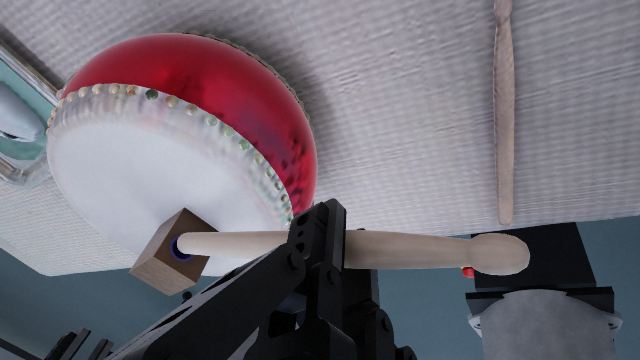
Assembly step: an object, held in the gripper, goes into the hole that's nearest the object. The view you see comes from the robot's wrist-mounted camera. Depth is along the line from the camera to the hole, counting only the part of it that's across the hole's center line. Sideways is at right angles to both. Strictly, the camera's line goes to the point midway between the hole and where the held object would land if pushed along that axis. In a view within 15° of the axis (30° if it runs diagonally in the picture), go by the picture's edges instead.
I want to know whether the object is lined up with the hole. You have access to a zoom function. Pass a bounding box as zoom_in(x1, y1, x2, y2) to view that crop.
zoom_in(150, 180, 250, 280)
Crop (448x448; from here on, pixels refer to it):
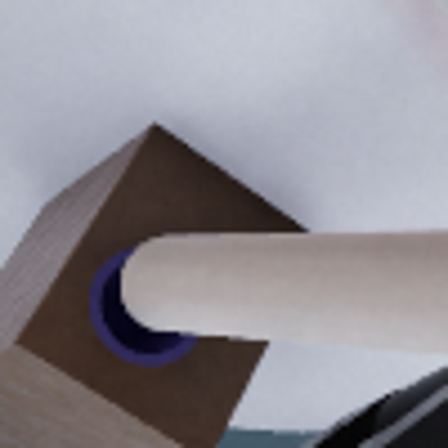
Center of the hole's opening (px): (148, 305)
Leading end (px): (163, 282)
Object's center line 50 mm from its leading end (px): (291, 287)
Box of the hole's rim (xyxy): [100, 257, 194, 354]
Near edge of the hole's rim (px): (108, 330)
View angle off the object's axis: 21 degrees
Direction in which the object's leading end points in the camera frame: [-0.65, 0.11, 0.75]
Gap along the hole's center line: 7.1 mm
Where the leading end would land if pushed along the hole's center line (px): (143, 294)
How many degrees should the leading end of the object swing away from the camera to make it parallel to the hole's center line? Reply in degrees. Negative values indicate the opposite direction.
-14
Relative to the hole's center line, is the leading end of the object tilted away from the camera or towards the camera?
Away
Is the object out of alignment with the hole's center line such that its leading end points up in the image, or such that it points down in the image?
Up
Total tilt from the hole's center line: 19 degrees
